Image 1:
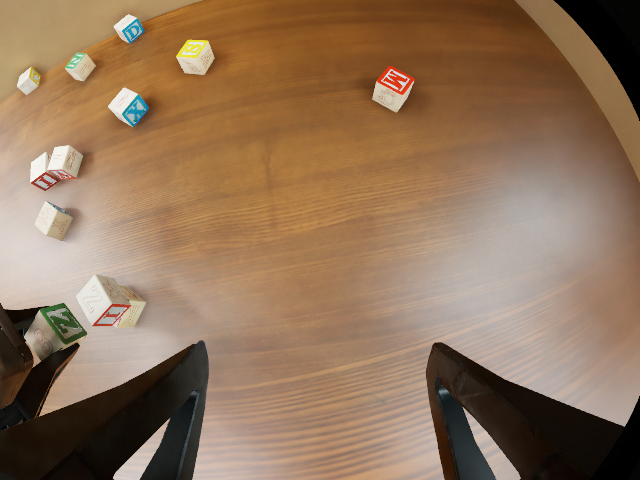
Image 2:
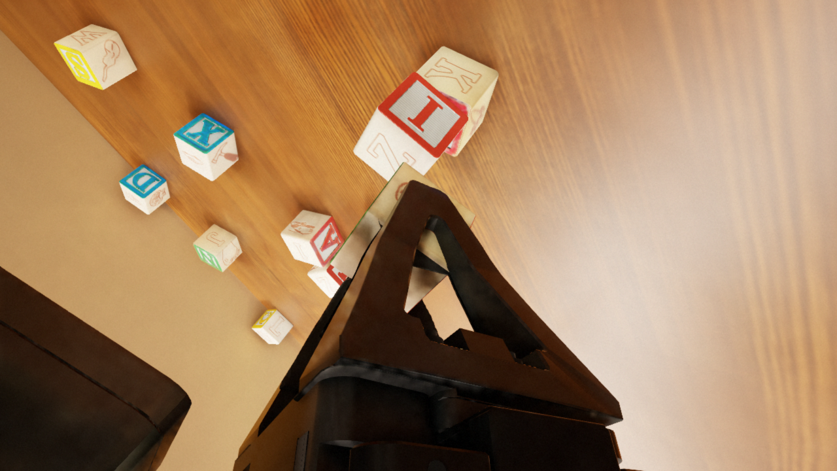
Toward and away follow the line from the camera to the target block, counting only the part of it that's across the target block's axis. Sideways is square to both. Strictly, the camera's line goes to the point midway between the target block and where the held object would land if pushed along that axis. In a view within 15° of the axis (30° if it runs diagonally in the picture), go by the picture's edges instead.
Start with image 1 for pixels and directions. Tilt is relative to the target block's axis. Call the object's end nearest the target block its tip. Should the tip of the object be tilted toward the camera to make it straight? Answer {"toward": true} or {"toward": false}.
{"toward": true}

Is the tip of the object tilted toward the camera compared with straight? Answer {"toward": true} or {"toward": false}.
{"toward": false}

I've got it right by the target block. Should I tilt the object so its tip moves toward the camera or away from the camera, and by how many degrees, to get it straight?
Tip toward the camera, 7°

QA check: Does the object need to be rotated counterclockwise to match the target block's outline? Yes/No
No

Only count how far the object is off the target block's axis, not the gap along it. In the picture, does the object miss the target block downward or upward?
It misses downward in the picture.

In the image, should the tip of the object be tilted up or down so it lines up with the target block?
down

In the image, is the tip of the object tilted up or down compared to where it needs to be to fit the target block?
up

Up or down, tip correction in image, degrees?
Down 12°

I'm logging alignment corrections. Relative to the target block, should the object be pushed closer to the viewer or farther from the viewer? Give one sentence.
It should be pushed closer to the viewer.

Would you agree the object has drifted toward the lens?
No

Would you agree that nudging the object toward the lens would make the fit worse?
No
